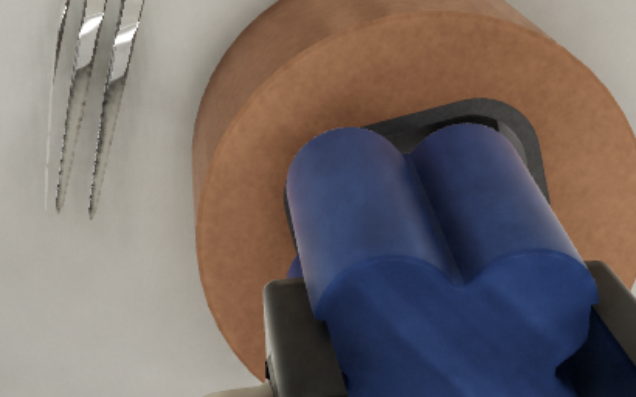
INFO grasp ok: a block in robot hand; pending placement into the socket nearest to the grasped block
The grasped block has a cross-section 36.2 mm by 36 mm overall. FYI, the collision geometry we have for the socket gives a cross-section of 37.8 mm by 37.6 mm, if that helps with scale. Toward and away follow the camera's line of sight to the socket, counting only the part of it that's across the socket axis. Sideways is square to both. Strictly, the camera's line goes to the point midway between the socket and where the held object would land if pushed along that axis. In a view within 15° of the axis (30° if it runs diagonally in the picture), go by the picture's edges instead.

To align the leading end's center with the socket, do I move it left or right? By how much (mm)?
Right, 3.1 mm

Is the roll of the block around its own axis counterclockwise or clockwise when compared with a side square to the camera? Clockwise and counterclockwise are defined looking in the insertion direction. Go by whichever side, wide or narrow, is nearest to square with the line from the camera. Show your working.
Across its leading end, its midline runs from [285, 233] to [514, 225]
Square to the camera, that would run from [291, 268] to [510, 190]
So it's rolled about 20° clockwise
Answer: Clockwise

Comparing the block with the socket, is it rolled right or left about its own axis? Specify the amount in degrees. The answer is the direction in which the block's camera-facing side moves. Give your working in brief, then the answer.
Across its leading end, its midline runs from [285, 233] to [514, 225]
Matched to the socket, that would run from [288, 257] to [513, 201]
So it's rolled about 14° right
Answer: Right, 14°

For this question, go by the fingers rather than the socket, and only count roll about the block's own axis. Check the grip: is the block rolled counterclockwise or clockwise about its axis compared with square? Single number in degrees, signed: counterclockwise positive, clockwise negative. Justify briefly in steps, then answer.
Across its leading end, its midline runs from [285, 233] to [514, 225]
Square in the fingers, that would run from [285, 237] to [514, 222]
So it's rolled about 2° clockwise
Answer: -2

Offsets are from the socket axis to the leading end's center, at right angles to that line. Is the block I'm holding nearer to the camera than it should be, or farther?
It's nearer than it should be.

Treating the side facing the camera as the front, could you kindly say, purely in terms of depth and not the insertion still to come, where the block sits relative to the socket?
In front of it

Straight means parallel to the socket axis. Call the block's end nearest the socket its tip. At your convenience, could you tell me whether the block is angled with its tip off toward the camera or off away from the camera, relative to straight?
Toward

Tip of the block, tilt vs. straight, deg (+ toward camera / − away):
6°

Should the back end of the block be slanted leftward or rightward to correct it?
It should be slanted rightward.
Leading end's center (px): [400, 229]
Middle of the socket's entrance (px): [425, 236]
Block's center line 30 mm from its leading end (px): [439, 337]
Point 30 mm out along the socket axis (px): [466, 317]
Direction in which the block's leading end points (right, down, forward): [-0.08, -0.43, 0.90]
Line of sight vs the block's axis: 31°
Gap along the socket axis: 10.6 mm
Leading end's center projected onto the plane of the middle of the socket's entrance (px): [388, 205]
